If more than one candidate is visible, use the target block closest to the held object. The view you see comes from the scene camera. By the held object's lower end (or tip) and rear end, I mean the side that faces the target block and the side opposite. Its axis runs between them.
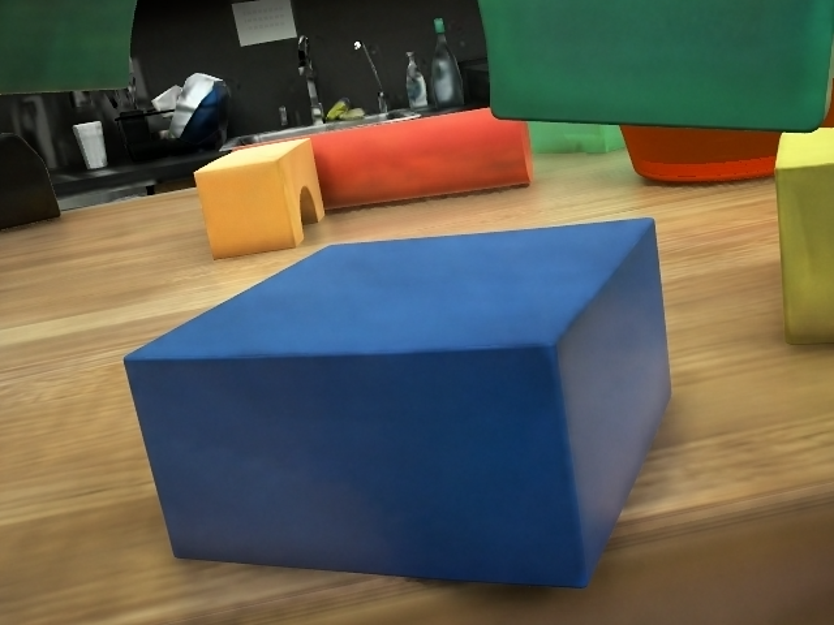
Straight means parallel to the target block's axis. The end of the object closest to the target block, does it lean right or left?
It leans left.

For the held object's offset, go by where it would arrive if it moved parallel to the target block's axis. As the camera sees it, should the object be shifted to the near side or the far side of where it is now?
the far side

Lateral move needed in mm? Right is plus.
17.4 mm

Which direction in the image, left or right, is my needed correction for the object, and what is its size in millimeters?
Right, 17.4 mm
